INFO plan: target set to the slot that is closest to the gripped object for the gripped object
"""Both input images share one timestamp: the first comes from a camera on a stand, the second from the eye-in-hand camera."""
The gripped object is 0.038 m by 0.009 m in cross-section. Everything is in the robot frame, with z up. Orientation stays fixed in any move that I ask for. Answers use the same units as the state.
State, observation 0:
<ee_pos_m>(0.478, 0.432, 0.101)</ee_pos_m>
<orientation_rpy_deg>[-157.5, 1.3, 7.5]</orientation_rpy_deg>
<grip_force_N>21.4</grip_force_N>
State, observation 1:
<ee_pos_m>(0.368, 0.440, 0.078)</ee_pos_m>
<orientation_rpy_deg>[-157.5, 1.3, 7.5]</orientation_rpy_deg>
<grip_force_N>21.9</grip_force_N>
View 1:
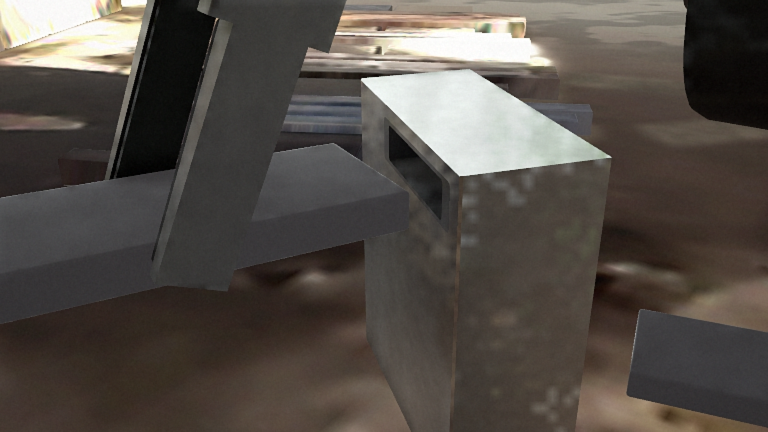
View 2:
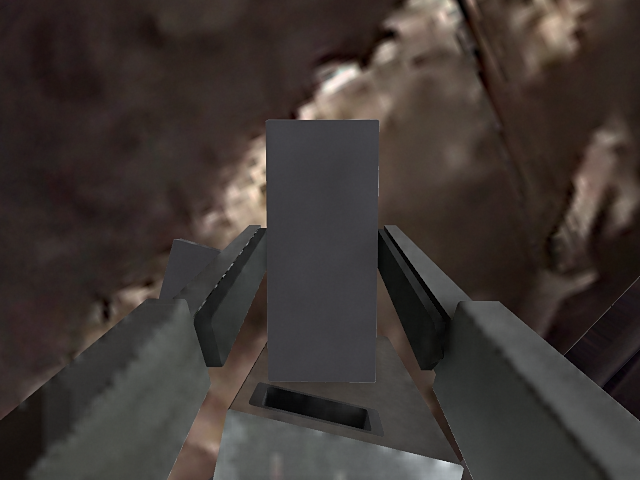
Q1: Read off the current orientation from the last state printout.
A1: [-157.5, 1.3, 7.5]
